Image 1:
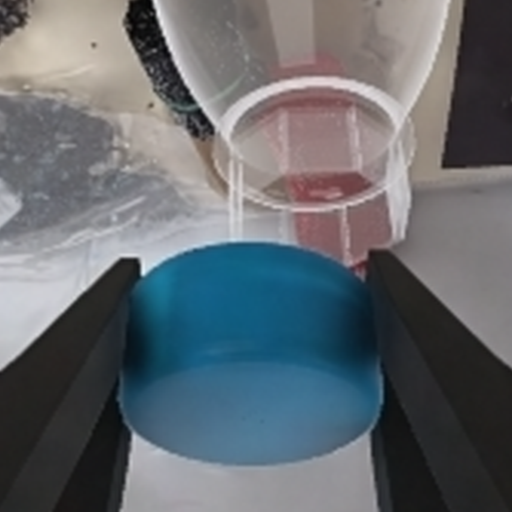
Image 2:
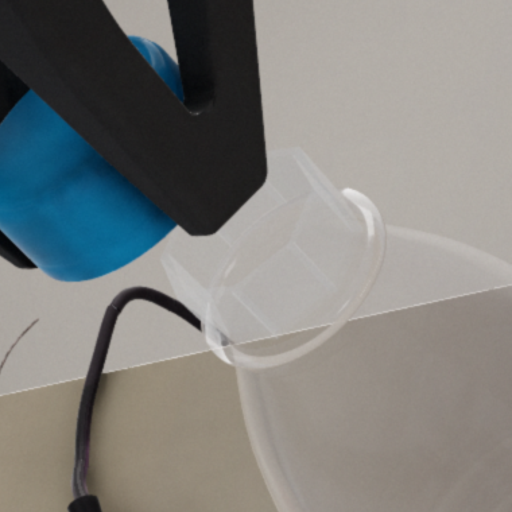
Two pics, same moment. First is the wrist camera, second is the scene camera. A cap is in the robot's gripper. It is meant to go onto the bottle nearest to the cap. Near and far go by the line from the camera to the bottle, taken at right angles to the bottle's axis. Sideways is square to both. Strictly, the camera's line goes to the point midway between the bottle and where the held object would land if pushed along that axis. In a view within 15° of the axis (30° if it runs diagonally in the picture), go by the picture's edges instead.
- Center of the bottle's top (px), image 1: (318, 221)
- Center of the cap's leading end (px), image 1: (250, 309)
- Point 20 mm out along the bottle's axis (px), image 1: (328, 358)
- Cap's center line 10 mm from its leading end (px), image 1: (250, 383)
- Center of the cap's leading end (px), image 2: (128, 188)
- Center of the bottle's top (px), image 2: (238, 222)
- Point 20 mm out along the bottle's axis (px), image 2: (149, 130)
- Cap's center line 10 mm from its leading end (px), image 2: (83, 141)
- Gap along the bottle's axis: 12.1 mm
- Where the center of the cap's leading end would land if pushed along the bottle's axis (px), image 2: (181, 241)
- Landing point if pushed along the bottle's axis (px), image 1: (250, 231)
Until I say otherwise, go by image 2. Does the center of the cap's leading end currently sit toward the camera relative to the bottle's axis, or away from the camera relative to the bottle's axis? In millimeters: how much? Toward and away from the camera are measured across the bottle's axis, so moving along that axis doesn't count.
Away, 6.7 mm
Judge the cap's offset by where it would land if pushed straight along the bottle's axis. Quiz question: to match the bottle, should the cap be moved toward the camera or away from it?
Toward it
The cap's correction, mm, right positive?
7.5 mm
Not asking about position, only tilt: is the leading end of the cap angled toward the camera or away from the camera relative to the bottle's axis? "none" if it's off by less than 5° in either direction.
none
